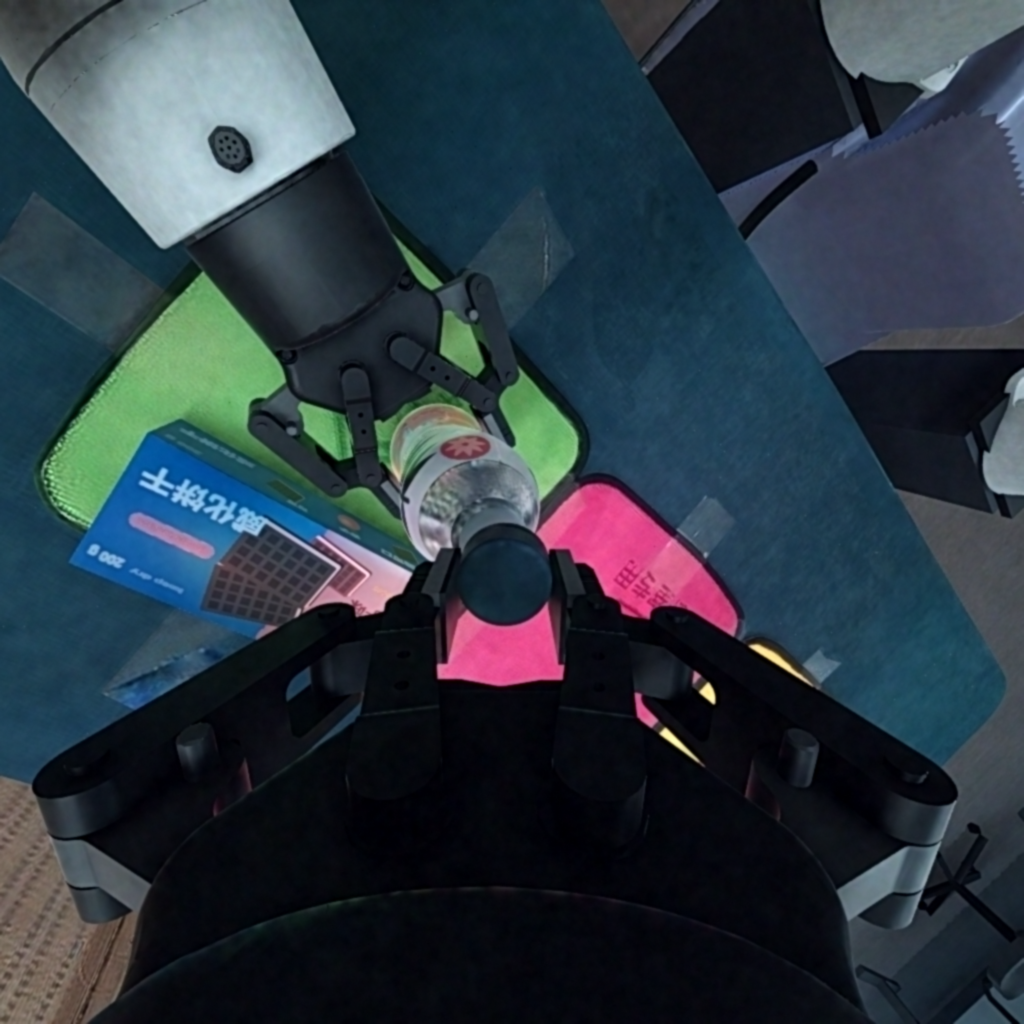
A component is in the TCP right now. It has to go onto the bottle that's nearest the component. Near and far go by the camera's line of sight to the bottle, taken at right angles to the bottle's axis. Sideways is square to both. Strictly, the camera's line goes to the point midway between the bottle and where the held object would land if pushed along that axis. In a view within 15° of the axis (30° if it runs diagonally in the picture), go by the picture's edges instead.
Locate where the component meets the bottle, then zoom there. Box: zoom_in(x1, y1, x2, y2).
zoom_in(450, 490, 590, 630)
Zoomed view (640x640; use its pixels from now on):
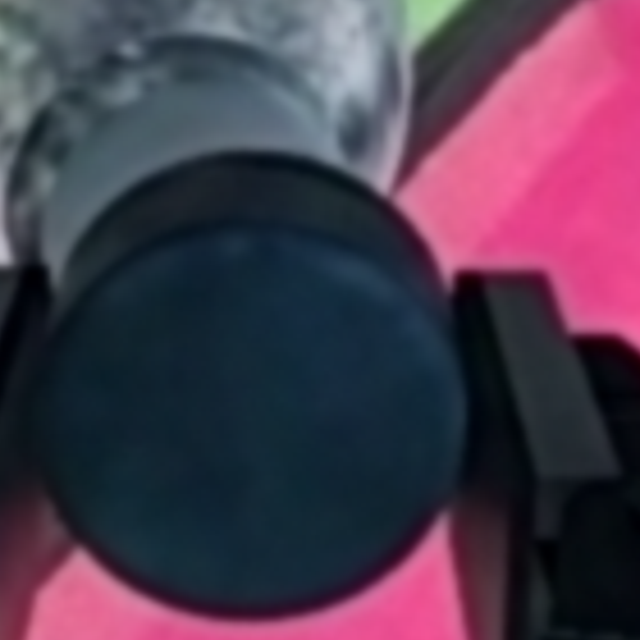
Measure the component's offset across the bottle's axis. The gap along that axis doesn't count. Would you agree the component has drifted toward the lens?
No
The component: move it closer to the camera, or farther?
Closer
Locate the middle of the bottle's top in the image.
(239, 298)
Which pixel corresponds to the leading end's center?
(252, 341)
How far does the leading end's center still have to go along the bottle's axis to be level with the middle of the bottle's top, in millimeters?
4.9 mm
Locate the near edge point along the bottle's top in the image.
(157, 166)
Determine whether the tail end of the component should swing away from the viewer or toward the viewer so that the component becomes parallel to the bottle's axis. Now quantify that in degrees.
away, 11 degrees
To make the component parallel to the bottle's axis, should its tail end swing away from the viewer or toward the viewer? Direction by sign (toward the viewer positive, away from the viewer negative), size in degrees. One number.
-11
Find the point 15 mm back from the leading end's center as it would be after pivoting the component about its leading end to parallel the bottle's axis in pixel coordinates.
(305, 430)
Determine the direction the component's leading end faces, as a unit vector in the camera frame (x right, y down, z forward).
[0.00, -0.26, 0.97]
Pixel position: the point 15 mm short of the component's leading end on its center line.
(249, 420)
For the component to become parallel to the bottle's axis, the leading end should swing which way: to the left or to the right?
left
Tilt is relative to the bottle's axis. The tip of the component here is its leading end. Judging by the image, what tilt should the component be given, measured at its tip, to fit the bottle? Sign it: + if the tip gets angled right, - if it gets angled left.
-12°
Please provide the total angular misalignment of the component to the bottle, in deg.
16 degrees
